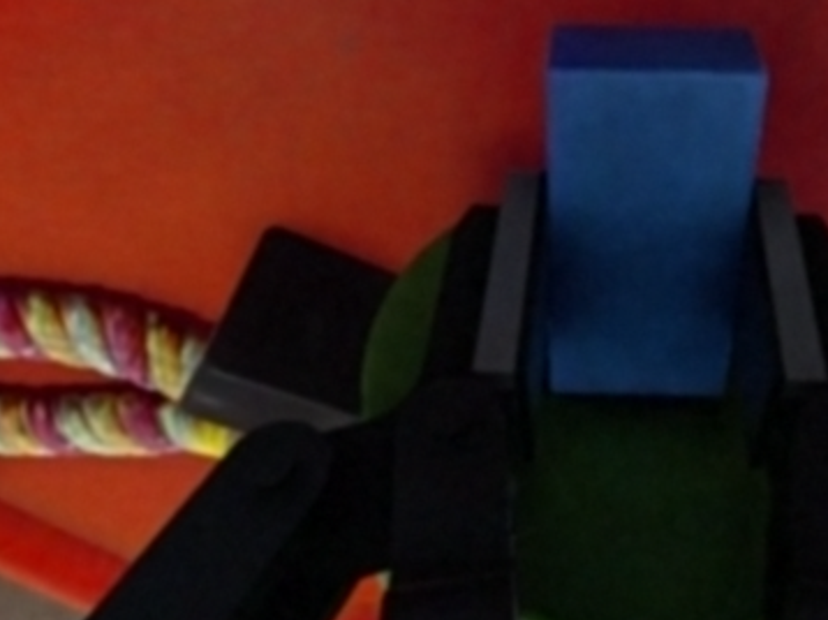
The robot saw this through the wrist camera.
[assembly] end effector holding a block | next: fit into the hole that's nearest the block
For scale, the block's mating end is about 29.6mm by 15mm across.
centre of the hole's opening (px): (631, 363)
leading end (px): (635, 364)
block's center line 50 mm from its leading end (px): (649, 114)
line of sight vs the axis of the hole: 37 degrees
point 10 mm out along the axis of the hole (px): (641, 328)
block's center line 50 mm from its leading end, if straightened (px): (699, 148)
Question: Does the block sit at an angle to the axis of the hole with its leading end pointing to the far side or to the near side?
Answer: near side
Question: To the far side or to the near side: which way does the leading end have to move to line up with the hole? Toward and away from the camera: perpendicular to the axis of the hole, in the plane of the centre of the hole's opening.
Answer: far side
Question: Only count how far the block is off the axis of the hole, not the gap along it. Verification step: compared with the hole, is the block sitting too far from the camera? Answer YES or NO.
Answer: NO
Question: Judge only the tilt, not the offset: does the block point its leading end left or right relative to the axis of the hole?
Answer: right
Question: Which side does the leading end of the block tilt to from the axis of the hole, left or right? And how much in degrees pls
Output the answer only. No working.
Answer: right, 10 degrees
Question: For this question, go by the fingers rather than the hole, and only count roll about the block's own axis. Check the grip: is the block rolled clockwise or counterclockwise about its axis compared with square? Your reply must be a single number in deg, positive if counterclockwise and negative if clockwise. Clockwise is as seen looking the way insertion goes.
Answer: 0
